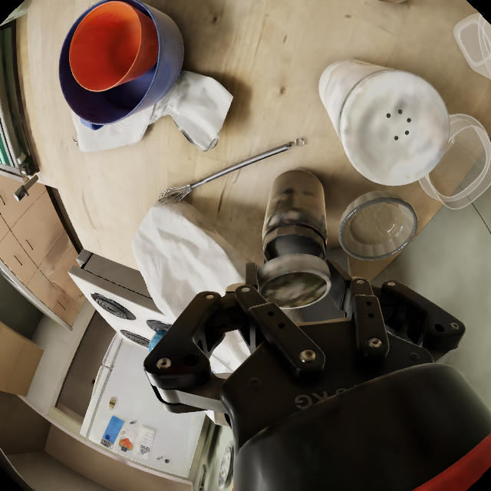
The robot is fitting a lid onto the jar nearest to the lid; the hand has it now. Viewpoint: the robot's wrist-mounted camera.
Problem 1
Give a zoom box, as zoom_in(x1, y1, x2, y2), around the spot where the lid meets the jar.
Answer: zoom_in(240, 210, 360, 330)
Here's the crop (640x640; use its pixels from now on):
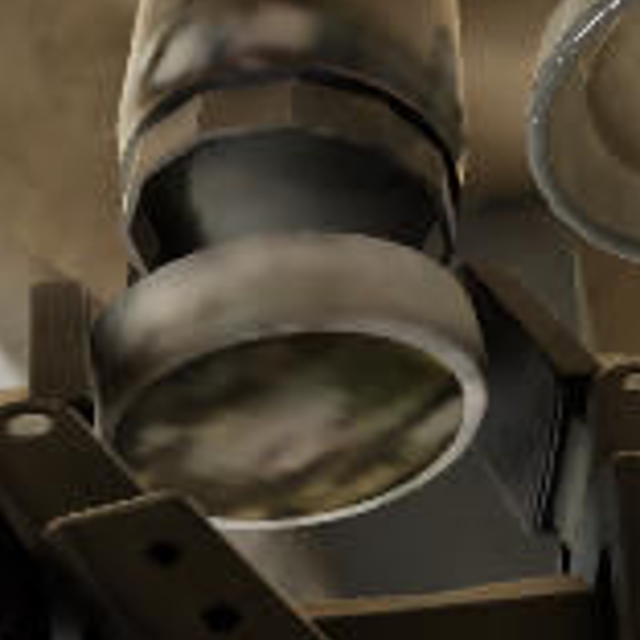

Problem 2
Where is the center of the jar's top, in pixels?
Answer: [286, 242]

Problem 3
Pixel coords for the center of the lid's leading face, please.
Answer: [279, 361]

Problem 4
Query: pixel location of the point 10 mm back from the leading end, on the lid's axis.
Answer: [287, 424]

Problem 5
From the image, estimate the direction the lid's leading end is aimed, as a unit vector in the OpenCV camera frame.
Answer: [0.01, -0.73, 0.68]

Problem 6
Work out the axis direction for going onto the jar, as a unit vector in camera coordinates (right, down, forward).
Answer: [0.20, -0.73, 0.65]

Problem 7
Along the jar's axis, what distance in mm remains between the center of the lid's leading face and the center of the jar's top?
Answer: 19.4 mm

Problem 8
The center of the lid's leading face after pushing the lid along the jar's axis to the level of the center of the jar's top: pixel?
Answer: [288, 251]

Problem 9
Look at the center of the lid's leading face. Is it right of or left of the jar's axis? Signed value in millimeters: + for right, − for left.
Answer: +0.5

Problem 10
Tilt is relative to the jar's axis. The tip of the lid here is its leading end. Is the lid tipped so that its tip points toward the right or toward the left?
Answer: Its tip points toward the left.

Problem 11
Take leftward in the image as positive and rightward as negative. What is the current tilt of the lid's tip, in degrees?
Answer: 11°

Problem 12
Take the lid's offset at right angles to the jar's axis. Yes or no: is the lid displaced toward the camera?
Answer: No

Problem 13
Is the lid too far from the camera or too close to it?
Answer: Too far from the camera, by 1.9 mm.

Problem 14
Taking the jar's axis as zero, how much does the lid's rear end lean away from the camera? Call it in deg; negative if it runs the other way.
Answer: 0
